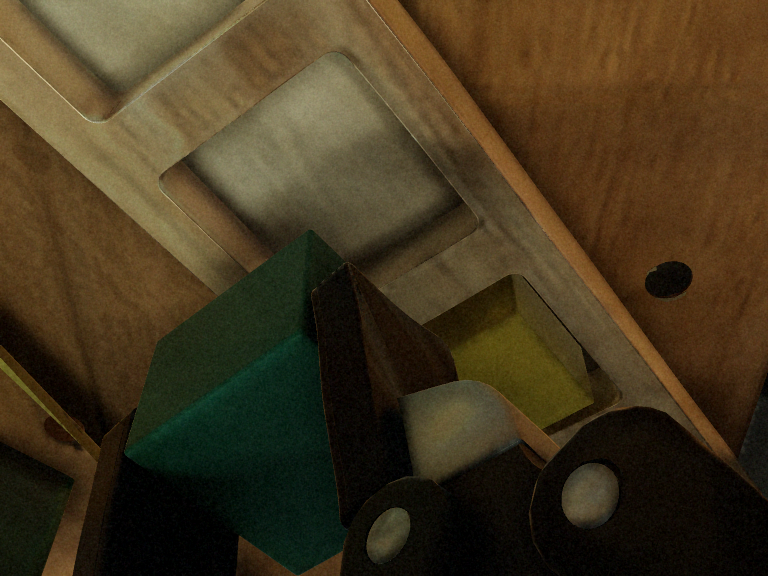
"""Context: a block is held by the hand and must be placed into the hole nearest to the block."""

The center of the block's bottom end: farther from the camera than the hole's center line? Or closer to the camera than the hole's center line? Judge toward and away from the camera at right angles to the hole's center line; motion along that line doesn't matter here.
Farther
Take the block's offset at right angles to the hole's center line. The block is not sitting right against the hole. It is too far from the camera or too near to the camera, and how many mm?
Too far from the camera, by 15 mm.
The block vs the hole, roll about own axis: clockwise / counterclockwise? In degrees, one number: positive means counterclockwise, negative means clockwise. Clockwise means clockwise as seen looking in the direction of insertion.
3.1
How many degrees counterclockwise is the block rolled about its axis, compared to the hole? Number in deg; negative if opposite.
3.1
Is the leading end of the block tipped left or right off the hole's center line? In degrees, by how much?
Right, 0.3°
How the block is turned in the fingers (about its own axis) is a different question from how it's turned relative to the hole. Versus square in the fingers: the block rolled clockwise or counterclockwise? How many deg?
Counterclockwise, 1.4°
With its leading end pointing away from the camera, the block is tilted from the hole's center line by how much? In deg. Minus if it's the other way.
2.3
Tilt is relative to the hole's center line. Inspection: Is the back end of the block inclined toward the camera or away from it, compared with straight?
The back end is inclined 2.3° toward the camera.
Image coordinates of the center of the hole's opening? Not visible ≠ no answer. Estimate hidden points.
(321, 203)
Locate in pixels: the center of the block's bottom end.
(308, 354)
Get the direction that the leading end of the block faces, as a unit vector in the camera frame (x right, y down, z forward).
[-0.01, -0.57, 0.82]
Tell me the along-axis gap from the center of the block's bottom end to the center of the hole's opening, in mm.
21 mm
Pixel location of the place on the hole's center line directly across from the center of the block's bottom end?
(315, 279)
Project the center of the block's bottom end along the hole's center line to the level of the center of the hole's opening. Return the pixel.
(314, 275)
